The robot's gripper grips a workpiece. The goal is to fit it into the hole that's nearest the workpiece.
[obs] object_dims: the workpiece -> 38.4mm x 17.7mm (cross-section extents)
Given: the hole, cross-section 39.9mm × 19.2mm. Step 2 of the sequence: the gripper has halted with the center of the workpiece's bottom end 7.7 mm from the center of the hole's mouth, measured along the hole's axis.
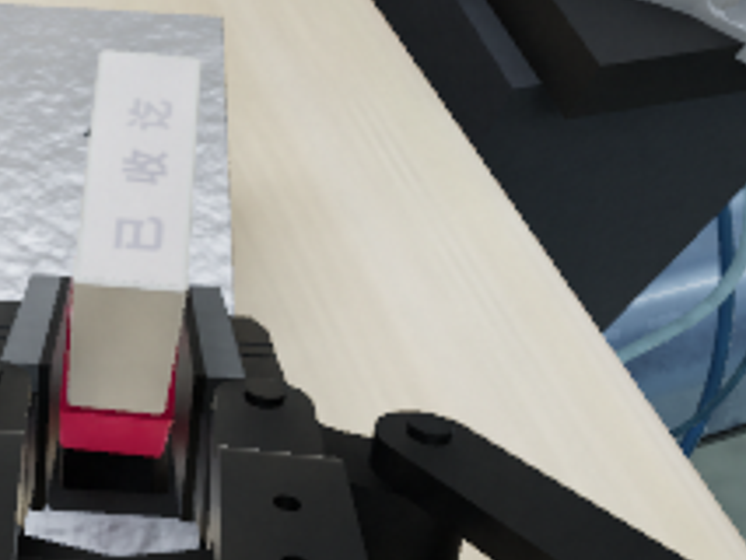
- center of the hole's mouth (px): (117, 387)
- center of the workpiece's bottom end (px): (120, 348)
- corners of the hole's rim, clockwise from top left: (72, 292), (169, 298), (169, 495), (58, 488)
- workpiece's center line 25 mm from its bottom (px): (126, 293)
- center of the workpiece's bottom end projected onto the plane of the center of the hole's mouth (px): (117, 367)

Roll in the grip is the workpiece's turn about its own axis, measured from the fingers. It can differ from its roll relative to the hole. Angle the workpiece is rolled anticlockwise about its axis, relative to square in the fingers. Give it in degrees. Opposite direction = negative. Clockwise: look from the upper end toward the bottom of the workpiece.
-2

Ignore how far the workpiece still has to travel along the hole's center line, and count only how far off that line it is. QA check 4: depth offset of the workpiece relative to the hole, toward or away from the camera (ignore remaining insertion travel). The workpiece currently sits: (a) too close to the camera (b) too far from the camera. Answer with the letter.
b

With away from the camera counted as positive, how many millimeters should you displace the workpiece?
-4 mm

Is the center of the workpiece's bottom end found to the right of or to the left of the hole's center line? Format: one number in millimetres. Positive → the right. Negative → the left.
-1

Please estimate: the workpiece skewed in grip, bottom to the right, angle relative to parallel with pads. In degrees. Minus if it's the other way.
-1

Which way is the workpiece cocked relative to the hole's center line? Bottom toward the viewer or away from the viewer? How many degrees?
away, 8°

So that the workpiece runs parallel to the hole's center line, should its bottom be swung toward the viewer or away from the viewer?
toward

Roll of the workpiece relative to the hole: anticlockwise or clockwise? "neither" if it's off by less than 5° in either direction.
neither
